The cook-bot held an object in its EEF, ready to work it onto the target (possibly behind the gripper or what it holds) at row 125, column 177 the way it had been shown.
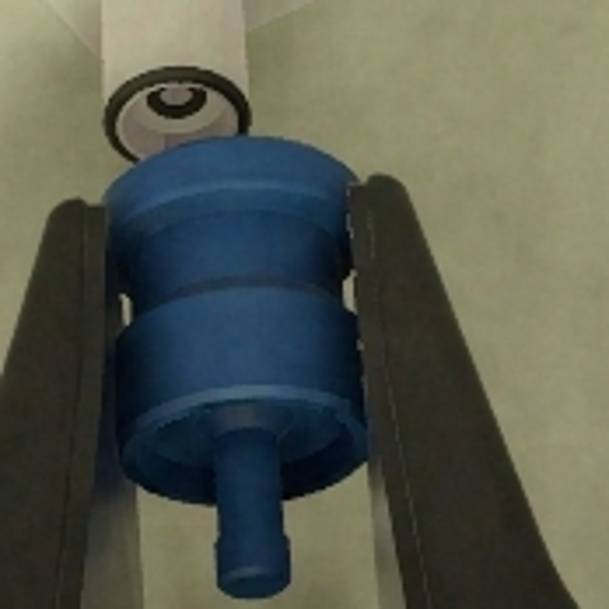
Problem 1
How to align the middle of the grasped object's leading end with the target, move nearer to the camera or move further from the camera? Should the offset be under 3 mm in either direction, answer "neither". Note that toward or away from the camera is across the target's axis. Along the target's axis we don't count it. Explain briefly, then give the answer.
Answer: Leading end at (230, 201), target at (177, 125)
Gap along the axis ≈ 6.4 mm
Pushed straight on, it lands at (225, 118)
Its miss has a component of 5.1 px nearer to the camera
Scale that way ≈ 12.34 px/mm
Offset = 5.1 / 12.34 = 0.4 mm
=> neither
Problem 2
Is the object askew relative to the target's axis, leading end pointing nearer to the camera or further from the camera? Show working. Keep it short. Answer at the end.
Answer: If it were straight, the object would be seen about 48° from end-on
It's seen about 58° from end-on
Its back end leans 58 - 48 = 10° further from the camera, so its leading end points nearer to the camera
=> Nearer
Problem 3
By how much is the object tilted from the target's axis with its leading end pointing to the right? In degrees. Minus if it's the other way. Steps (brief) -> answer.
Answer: Leading end at (230, 201)
20 mm back along its center line: (252, 543)
If it were straight, that would be at (249, 504)
The difference has a component of 1.7 px to the right
At about 20.22 px/mm, that's 1.7 / 20.22 = 0.1 mm
Its back end leans asin(0.1 / 20) = 0° that way
=> 0
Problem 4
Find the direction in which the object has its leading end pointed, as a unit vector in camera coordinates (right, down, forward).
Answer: [-0.08, -0.79, 0.61]
